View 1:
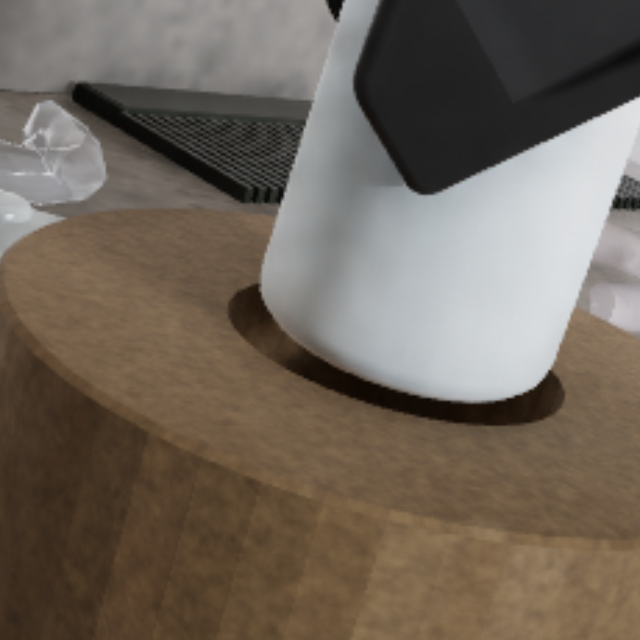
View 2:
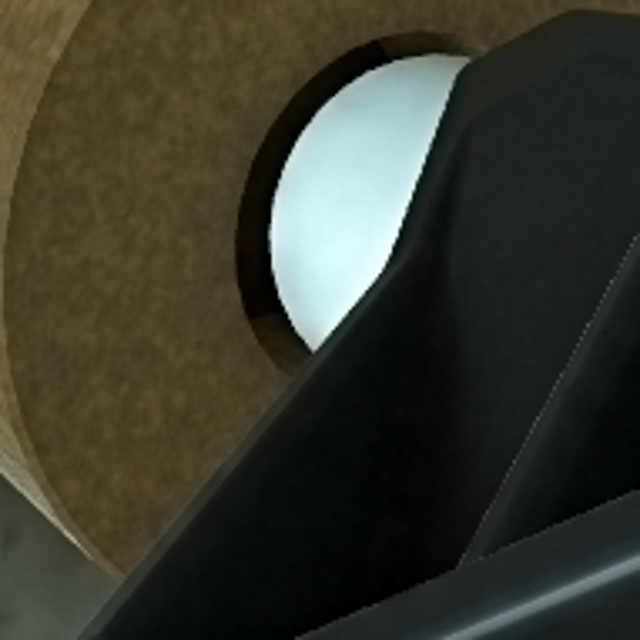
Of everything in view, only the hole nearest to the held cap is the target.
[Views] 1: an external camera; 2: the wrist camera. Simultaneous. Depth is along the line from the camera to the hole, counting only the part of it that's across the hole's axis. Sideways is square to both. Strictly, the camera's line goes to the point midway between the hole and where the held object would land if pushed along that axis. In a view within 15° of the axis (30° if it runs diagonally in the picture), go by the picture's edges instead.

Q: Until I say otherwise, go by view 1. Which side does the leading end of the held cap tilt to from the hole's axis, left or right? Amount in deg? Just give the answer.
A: Left, 2°

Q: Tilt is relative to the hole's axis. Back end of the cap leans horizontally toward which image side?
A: Right

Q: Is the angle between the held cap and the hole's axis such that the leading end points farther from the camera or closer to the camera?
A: Farther

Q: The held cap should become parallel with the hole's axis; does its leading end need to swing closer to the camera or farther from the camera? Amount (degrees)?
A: Closer, 4°

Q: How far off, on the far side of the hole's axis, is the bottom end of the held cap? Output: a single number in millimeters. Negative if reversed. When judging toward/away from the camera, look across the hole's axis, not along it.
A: -0.8
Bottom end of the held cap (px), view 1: (401, 335)
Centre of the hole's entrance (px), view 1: (399, 347)
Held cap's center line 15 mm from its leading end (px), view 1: (448, 197)
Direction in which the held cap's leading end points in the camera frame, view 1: [-0.33, 0.91, 0.25]
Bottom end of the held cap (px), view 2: (412, 215)
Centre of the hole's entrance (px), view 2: (405, 219)
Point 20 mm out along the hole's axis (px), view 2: (533, 278)
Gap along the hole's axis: 1.6 mm
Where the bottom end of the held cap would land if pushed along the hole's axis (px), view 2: (402, 211)
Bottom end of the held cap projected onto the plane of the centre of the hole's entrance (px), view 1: (397, 350)

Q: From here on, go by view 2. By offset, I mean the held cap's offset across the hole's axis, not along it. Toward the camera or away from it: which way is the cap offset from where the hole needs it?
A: Toward

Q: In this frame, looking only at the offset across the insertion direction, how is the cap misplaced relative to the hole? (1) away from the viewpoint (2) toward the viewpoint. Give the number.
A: 2
